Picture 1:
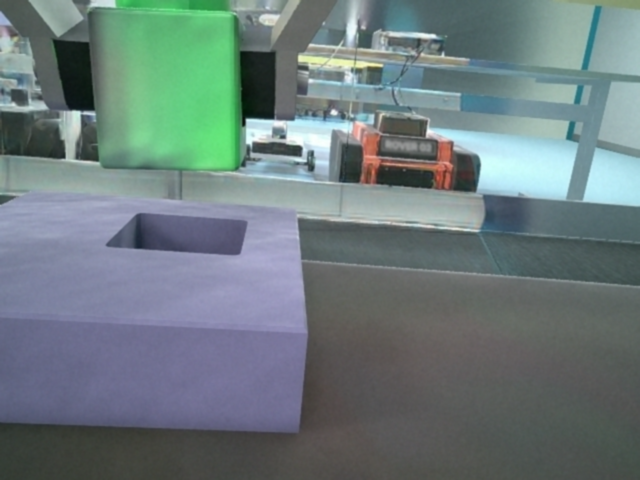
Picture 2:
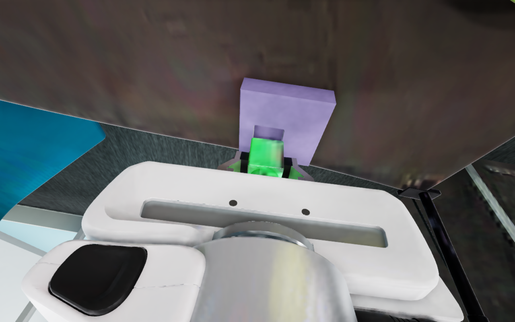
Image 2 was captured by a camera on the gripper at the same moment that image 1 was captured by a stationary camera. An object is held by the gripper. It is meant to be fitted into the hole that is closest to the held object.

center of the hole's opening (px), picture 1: (184, 232)
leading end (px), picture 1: (181, 161)
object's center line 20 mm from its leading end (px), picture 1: (177, 80)
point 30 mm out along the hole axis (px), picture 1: (185, 121)
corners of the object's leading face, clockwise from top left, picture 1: (97, 170), (133, 152), (246, 154), (239, 172)
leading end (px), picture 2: (266, 149)
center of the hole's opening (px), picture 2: (267, 138)
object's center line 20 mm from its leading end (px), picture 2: (265, 164)
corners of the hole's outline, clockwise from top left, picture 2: (253, 124), (284, 129), (279, 150), (251, 146)
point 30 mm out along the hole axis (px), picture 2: (264, 158)
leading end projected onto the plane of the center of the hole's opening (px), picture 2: (268, 136)
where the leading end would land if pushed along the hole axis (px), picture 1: (180, 235)

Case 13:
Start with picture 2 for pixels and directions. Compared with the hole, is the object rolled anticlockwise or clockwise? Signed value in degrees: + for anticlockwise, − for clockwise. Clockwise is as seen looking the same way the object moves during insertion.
+1

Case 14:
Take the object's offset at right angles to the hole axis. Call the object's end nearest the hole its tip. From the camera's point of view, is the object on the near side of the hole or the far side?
The near side.

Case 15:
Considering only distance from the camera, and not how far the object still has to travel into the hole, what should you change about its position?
Move it farther from the camera

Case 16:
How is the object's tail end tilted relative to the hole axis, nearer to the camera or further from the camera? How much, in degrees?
1 degree further
